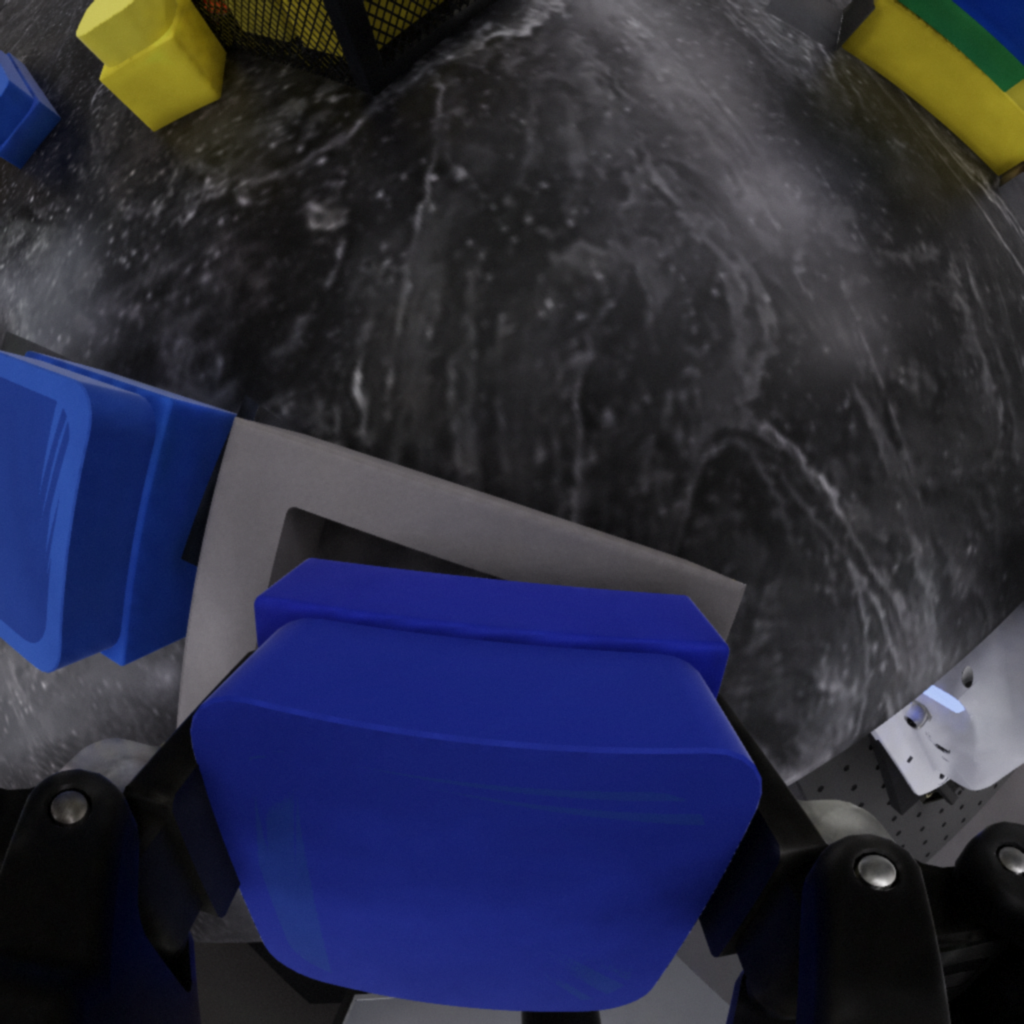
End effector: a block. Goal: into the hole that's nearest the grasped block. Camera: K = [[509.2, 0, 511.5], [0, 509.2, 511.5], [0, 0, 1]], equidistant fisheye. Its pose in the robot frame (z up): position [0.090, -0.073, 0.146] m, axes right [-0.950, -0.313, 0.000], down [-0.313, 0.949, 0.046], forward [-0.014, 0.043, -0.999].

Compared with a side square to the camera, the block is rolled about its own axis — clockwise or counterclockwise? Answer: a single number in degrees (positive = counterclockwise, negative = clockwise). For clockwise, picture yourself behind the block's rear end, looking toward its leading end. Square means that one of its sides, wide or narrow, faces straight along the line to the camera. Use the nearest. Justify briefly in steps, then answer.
Across its leading end, its midline runs from [313, 716] to [653, 751]
Square to the camera, that would run from [313, 712] to [652, 755]
So it's rolled about 2° counterclockwise
Final answer: 2

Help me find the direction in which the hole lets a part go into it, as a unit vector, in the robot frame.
[0.00, 0.00, -1.00]

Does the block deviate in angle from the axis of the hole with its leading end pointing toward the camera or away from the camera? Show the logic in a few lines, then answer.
Leading end at [481, 742]
30 mm back along its center line: [465, 871]
If it were straight, that would be at [469, 848]
The difference has a component of 25.7 px away from the camera
At about 5.4 px/mm, that's 25.7 / 5.4 = 4.8 mm
Its rear end leans asin(4.8 / 30) = 9° that way, so its leading end points toward the camera
Final answer: toward

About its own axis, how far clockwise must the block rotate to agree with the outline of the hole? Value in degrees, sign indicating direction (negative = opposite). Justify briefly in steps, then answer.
Across its leading end, its midline runs from [313, 716] to [653, 751]
Matched to the hole, that would run from [314, 686] to [641, 779]
So it's rolled about 13° counterclockwise
Final answer: 13

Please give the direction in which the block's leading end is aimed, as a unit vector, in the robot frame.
[0.03, -0.16, -0.99]

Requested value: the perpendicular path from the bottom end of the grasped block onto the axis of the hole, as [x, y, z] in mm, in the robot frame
[15.3, 3.8, 0.0]

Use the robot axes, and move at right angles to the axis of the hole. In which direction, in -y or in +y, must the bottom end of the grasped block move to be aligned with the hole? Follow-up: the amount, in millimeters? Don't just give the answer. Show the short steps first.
Move right ≈ -15.4 mm, along [-1.00, -0.03, 0.00]
Move away from the camera ≈ 3.4 mm, along [-0.03, 1.00, 0.00]
y: -15.4 × -0.03 + 3.4 × 1.0 = 3.9 mm
Final answer: +y, 3.9 mm

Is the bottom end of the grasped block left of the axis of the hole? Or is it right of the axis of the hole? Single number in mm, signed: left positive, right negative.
-15.4

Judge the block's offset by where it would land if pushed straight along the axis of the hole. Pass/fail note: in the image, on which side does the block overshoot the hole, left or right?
Right

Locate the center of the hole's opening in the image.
[402, 717]

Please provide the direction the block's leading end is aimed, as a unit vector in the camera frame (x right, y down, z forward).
[0.02, -0.20, 0.98]

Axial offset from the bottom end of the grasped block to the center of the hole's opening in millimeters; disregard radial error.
6.6 mm

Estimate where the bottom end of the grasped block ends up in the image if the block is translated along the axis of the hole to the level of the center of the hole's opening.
[483, 726]
